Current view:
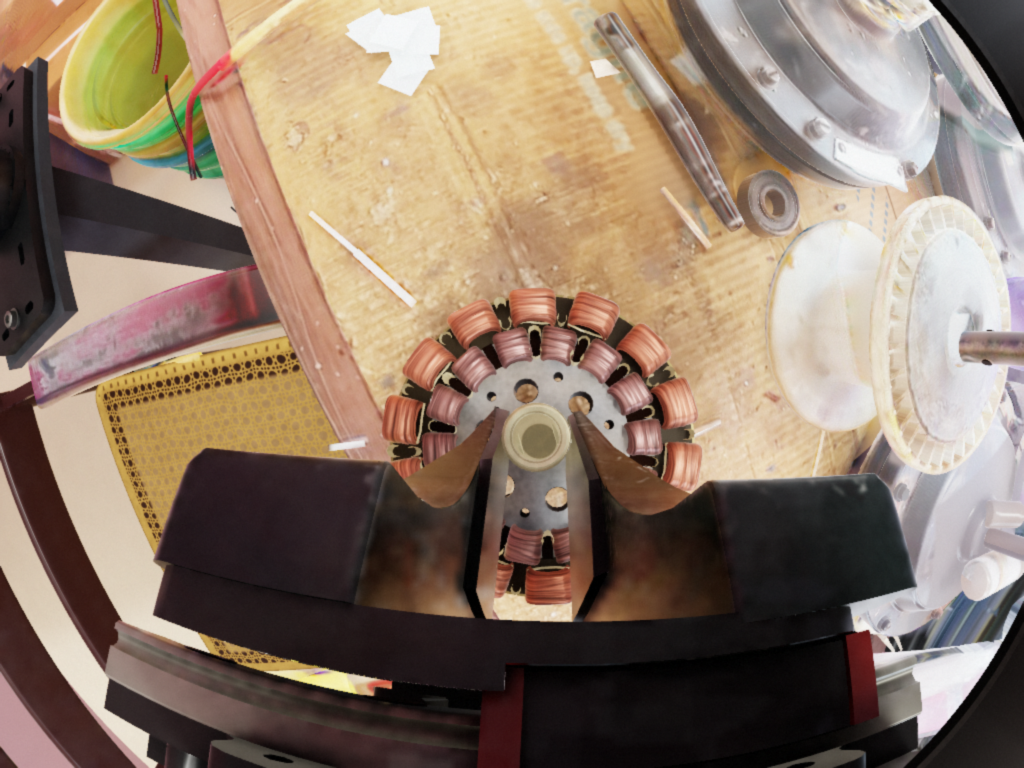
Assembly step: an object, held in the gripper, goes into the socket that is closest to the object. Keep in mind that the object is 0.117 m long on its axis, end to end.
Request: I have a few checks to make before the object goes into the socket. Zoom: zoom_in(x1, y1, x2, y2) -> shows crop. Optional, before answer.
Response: zoom_in(904, 270, 1024, 390)
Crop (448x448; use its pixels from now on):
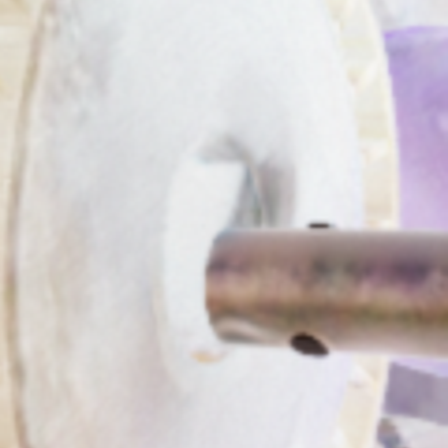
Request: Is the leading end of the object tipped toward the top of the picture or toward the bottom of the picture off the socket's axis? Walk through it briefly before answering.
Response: Leading end at [226, 286]
20 mm back along its center line: [358, 291]
If it were straight, that would be at [356, 303]
The difference has a component of 12.6 px toward the top of the picture
At about 9.03 px/mm, that's 12.6 / 9.03 = 1.4 mm
Its rear end leans asin(1.4 / 20) = 4° that way, so its leading end points toward the bottom of the picture
Answer: down
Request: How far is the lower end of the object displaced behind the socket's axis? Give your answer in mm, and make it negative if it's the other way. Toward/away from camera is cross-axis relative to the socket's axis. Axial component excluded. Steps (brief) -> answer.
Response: Leading end at [226, 286], socket at [216, 251]
Gap along the axis ≈ 3.5 mm
Pushed straight in, it lands at [205, 283]
Its miss has a component of 9.2 px toward the viewer
Scale that way ≈ 3.64 px/mm
Offset = 9.2 / 3.64 = 2.5 mm
Answer: -2.5
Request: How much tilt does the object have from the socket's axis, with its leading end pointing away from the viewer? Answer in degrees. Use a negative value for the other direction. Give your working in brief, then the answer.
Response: If it were straight, the object would be seen about 60° from end-on
It's seen about 62° from end-on
Its rear end leans 62 - 60 = 2° away from the viewer, so its leading end points toward the viewer
Answer: -2
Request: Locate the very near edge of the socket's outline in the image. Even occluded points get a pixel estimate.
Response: [164, 245]
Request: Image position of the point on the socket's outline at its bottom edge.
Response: [208, 365]
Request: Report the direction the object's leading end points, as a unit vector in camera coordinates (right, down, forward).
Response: [-0.11, -0.08, 0.99]
